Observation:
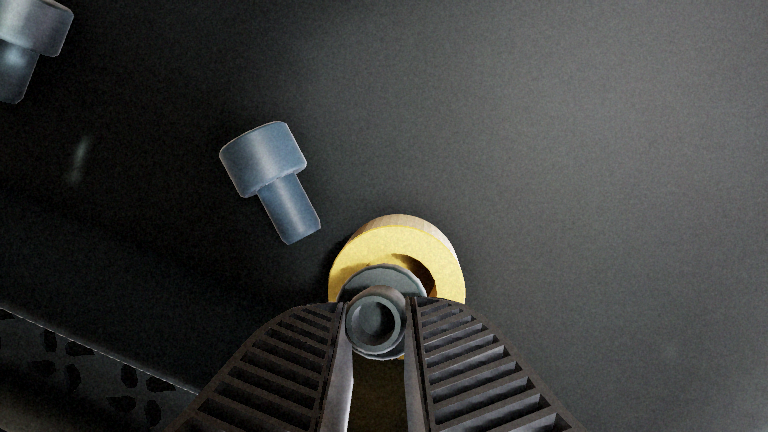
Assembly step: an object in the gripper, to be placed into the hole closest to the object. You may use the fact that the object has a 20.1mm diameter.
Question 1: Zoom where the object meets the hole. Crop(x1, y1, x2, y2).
crop(250, 182, 500, 432)
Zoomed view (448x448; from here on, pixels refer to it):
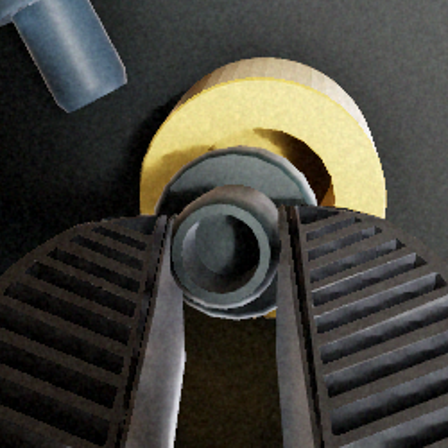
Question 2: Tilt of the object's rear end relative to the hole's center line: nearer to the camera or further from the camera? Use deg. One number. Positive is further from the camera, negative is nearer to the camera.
-11
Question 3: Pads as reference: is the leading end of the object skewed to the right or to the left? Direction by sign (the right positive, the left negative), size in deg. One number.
3
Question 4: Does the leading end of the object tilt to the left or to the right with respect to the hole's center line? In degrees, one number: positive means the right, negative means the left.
3
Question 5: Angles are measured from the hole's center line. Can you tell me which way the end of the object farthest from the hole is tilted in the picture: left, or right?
Left
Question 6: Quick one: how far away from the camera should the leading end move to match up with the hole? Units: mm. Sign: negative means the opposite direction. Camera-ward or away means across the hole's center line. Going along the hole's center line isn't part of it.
-0.5
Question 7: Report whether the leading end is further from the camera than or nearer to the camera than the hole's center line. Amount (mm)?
0.5 mm further
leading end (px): [242, 221]
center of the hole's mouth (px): [260, 200]
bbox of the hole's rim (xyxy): [187, 128, 334, 271]
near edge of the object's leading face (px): [257, 146]
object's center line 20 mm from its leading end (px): [230, 240]
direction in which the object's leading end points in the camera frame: [0.07, 0.06, 1.00]
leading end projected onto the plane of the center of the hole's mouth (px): [247, 201]
